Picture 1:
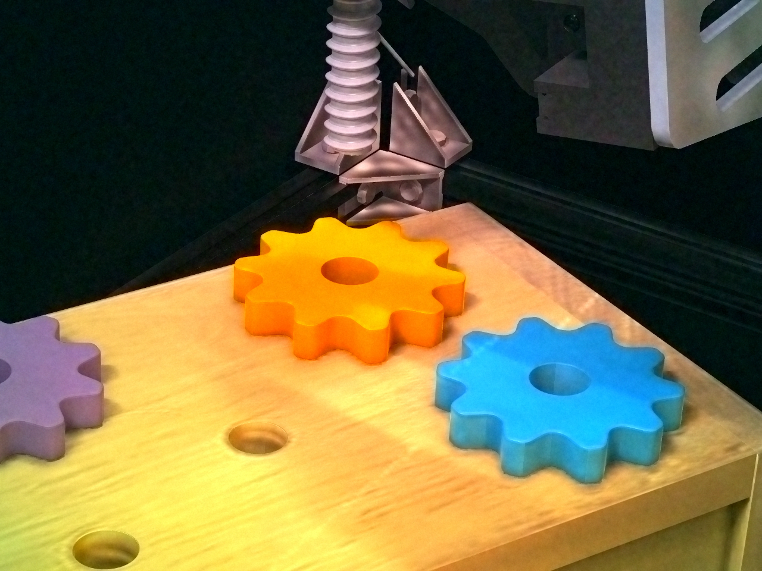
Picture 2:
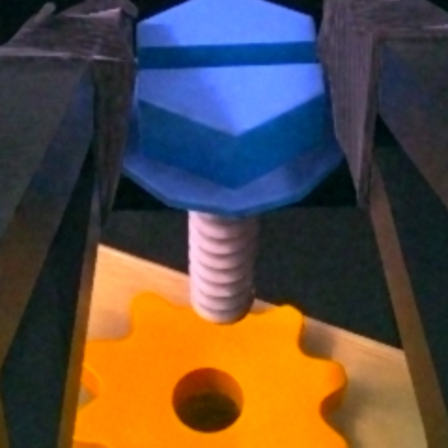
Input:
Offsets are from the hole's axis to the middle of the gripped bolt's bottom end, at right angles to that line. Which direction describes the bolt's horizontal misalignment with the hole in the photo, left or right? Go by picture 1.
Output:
Left

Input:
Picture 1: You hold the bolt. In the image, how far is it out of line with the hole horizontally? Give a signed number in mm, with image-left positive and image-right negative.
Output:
+1.5 mm

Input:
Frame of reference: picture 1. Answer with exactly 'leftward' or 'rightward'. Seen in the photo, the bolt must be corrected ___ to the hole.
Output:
rightward

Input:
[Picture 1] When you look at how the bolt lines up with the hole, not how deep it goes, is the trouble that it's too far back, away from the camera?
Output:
Yes
